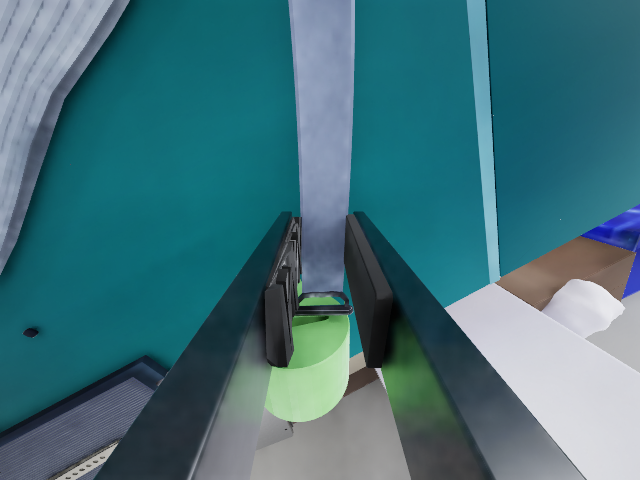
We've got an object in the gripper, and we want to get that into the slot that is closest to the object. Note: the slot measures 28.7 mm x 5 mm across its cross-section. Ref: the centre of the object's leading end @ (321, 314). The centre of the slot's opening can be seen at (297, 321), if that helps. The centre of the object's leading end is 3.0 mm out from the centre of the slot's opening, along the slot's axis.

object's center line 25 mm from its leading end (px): (319, 264)
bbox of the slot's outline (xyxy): [264, 312, 328, 331]
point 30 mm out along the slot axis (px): (291, 262)
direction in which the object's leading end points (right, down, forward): [0.04, 0.91, 0.40]
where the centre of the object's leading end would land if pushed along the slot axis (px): (322, 320)

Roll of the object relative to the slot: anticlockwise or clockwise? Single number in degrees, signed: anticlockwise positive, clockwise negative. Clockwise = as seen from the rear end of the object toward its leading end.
-13

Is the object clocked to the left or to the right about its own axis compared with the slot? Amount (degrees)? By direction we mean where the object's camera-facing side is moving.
left, 13 degrees
